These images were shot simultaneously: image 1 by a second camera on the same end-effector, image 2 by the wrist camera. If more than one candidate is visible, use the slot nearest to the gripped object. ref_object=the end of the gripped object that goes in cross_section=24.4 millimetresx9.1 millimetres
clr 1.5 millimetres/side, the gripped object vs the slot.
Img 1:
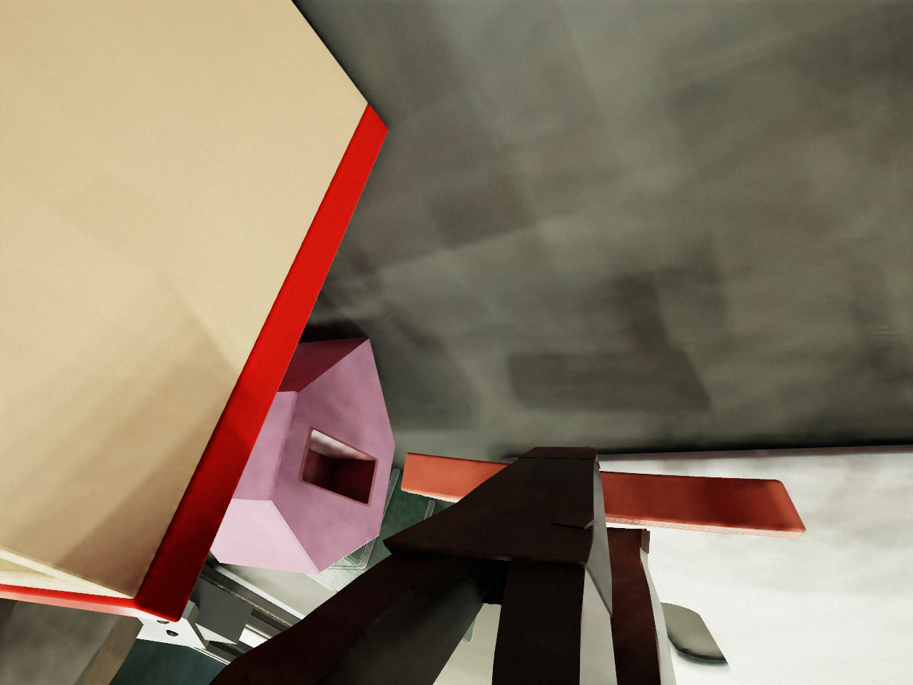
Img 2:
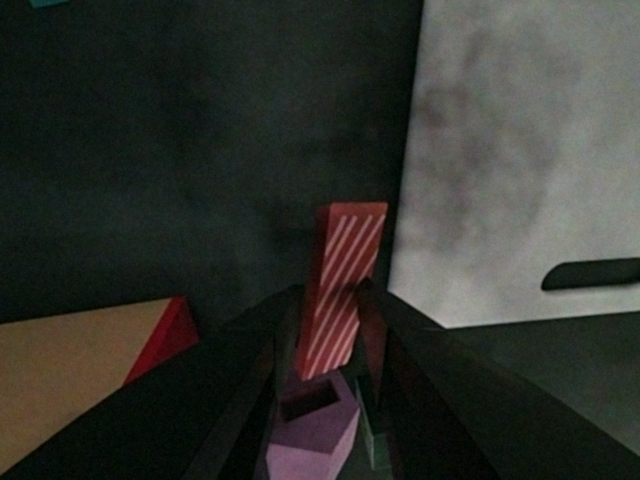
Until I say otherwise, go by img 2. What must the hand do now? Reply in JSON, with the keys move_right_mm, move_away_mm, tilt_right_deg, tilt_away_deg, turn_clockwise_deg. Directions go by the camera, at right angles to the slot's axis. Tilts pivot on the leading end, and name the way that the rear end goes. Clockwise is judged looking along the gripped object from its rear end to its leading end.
{"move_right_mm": -4.3, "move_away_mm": -1.7, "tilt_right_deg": -4, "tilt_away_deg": 1, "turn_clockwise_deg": 6}
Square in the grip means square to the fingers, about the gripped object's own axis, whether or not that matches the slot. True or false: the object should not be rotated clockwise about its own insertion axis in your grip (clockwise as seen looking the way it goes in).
False
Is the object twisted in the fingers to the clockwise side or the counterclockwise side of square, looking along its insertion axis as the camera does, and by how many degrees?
the counterclockwise side, 33 degrees
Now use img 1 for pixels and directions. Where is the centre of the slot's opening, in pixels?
(341, 469)
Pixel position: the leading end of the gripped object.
(426, 477)
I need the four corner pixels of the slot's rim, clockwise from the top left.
(312, 429), (376, 460), (367, 505), (300, 479)
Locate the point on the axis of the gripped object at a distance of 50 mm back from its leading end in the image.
(639, 498)
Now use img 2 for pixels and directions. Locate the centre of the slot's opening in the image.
(309, 398)
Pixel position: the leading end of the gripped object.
(321, 364)
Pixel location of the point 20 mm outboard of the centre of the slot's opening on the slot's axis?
(311, 370)
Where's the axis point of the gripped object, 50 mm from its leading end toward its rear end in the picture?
(340, 273)
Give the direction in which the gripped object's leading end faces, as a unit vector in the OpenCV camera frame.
[-0.14, 0.91, 0.40]
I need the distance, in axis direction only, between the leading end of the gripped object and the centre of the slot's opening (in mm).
22.1 mm
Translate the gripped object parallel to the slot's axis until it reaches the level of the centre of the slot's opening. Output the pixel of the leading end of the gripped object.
(318, 396)
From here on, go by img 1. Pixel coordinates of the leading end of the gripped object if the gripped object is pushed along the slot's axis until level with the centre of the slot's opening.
(352, 475)
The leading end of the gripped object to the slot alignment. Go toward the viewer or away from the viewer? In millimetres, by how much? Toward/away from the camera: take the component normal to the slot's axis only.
Toward, 4.4 mm
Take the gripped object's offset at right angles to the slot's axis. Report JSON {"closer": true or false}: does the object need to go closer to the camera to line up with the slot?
{"closer": true}
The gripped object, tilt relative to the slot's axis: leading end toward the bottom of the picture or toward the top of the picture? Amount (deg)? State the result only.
Up, 3 degrees
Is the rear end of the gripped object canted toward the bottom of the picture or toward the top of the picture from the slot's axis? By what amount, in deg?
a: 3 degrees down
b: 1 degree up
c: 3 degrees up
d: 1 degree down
a
